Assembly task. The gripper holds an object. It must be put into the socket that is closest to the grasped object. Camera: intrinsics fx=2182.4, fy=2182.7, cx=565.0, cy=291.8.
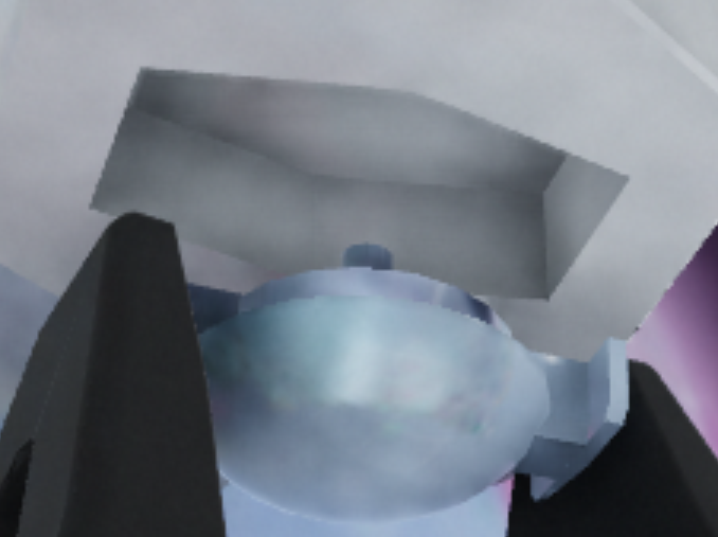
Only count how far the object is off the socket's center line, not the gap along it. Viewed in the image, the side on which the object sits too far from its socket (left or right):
Right
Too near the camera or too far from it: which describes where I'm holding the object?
Too far from it.
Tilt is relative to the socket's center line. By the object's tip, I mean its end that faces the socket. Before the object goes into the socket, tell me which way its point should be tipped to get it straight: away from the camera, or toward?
Away
